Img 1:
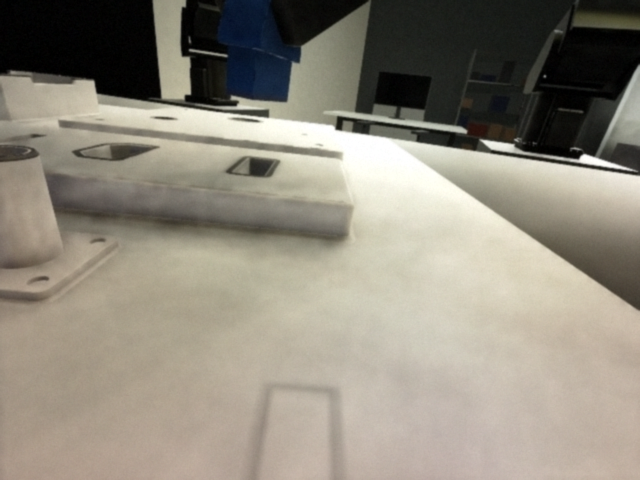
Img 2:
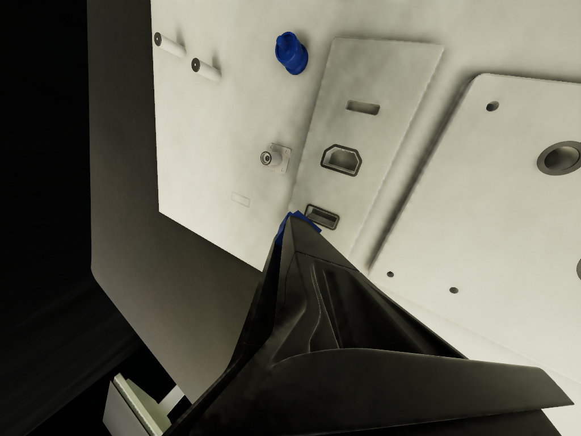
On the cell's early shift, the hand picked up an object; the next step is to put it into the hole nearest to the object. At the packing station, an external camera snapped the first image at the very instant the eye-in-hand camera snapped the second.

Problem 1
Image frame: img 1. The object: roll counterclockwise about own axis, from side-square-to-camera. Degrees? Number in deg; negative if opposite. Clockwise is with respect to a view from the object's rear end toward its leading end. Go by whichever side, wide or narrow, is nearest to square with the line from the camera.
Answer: -28

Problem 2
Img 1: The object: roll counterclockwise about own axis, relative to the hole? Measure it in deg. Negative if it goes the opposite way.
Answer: -18

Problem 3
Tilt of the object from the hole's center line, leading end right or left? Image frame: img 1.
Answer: Left

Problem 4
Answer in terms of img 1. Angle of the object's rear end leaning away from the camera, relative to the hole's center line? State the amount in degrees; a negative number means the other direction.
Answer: -1

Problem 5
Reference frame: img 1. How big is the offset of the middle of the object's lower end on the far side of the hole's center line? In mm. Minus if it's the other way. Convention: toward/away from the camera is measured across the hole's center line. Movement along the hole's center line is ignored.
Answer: -3.4

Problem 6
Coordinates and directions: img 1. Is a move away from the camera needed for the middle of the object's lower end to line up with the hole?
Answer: Yes
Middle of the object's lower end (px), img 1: x=259, y=98
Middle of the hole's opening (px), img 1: x=255, y=165
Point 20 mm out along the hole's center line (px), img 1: x=257, y=83
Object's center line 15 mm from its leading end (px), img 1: x=265, y=25
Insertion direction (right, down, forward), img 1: [-0.11, 0.90, 0.42]
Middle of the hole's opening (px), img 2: x=320, y=217
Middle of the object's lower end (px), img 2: x=306, y=223
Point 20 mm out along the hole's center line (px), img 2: x=310, y=226
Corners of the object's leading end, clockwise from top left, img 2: x=298, y=209, x=322, y=230, x=315, y=237, x=292, y=218
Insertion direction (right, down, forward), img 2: [0.43, -0.26, 0.86]
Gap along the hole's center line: 16.8 mm
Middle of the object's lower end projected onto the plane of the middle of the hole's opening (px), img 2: x=316, y=216
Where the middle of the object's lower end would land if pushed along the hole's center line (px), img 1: x=257, y=168
